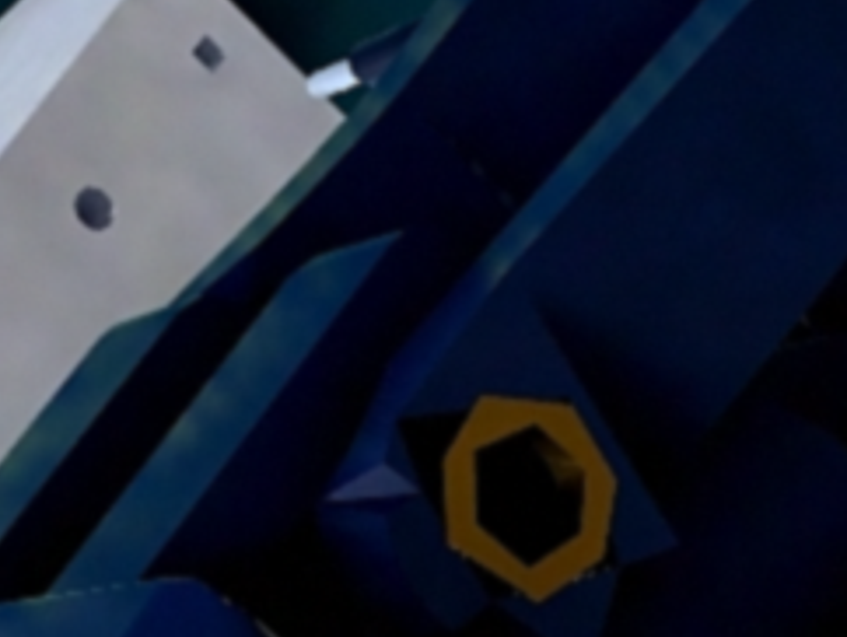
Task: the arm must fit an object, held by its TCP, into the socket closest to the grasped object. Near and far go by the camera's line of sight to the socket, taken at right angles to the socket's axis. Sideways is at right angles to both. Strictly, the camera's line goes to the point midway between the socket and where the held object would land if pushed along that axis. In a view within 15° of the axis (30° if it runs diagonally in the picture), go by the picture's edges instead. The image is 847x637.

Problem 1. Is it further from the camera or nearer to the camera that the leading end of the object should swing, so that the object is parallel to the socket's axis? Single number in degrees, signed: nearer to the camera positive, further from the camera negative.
10

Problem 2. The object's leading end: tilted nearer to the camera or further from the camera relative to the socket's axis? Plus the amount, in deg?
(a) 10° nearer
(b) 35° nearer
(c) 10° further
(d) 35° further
c

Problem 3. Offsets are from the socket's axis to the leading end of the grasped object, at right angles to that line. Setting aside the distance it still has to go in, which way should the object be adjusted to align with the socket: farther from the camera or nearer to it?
Nearer
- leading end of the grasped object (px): (317, 86)
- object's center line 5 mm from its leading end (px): (342, 75)
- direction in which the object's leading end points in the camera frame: [-0.43, 0.23, 0.87]

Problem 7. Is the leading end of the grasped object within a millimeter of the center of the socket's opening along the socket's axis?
no
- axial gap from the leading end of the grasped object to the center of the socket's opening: 35.0 mm
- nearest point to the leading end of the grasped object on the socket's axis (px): (282, 99)
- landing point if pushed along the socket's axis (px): (127, 195)
